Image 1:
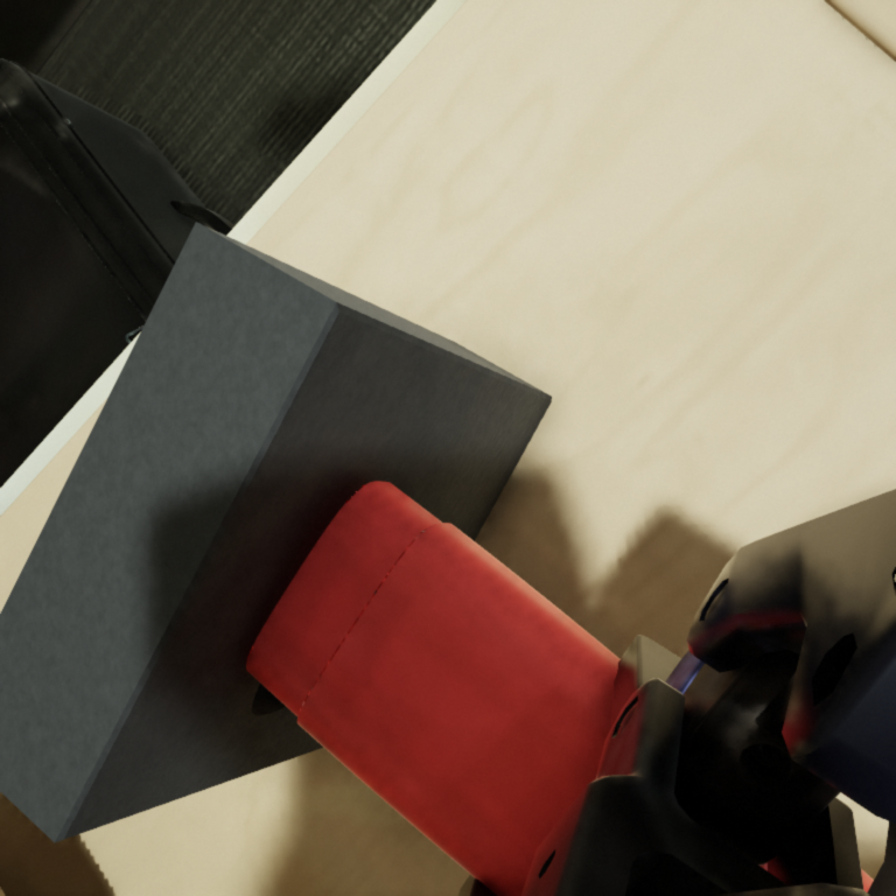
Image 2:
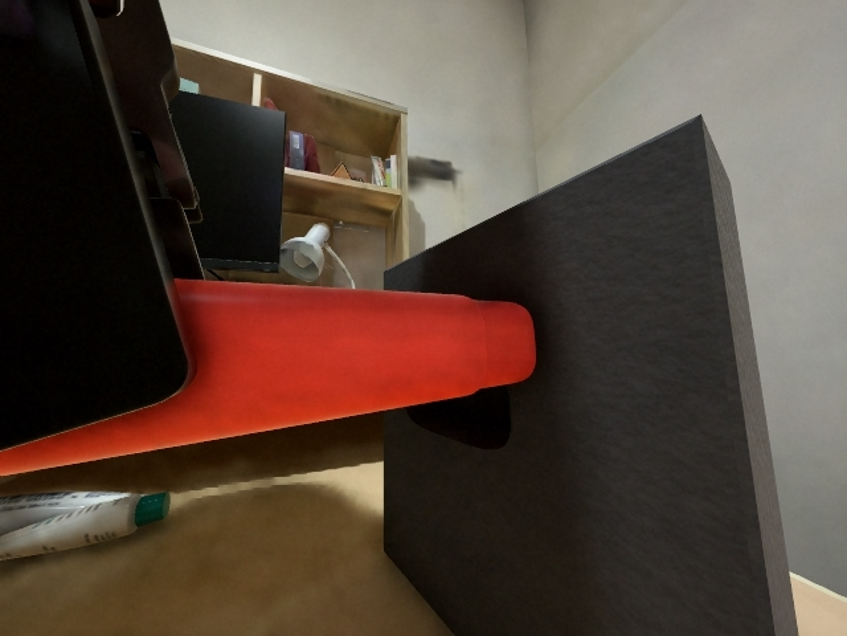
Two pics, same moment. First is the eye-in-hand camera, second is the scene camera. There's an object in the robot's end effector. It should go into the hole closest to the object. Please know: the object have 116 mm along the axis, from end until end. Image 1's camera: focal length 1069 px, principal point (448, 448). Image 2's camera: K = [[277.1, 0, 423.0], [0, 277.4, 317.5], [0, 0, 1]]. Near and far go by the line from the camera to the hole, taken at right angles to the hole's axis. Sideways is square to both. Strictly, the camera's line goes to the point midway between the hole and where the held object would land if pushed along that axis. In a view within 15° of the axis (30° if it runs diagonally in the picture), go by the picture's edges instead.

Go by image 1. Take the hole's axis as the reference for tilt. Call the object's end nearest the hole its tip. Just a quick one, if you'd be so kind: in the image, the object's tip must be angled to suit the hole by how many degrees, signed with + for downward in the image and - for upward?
+4°

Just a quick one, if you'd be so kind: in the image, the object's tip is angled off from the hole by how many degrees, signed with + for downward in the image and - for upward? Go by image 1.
-4°

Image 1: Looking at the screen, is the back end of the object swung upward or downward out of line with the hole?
downward

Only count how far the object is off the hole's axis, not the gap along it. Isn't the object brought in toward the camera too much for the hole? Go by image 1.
Yes

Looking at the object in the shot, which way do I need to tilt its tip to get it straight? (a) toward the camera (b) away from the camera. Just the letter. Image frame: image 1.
b

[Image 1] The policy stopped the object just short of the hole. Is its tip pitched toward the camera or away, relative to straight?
Its tip is pitched toward the camera.

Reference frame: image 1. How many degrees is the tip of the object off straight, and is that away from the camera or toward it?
4°, toward the camera

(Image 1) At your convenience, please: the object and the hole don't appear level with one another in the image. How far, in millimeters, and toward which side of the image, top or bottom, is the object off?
Toward the top, 6.0 mm
